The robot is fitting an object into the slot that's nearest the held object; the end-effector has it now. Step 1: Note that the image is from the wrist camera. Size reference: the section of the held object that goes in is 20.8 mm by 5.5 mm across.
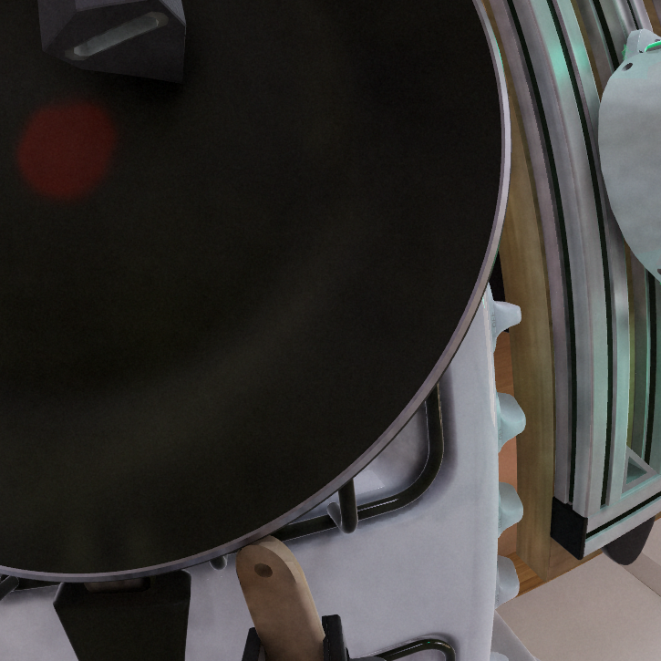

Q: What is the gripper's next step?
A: Turn the object 9.6 deg clockwise, as seen from its tail end. Move the object 5 mm to the left and 6 mm toward the viewer. Then push it straight in.
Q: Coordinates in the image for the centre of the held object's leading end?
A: (257, 539)
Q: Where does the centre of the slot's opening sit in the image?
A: (115, 36)
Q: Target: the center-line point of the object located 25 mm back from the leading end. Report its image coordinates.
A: (278, 599)
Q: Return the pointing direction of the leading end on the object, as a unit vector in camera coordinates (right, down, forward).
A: [-0.22, -0.94, -0.27]
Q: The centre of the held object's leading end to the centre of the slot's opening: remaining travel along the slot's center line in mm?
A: 141 mm
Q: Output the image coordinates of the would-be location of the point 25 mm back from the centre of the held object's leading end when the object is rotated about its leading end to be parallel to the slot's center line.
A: (277, 599)
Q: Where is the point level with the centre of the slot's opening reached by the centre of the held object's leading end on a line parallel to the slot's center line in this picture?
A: (135, 42)
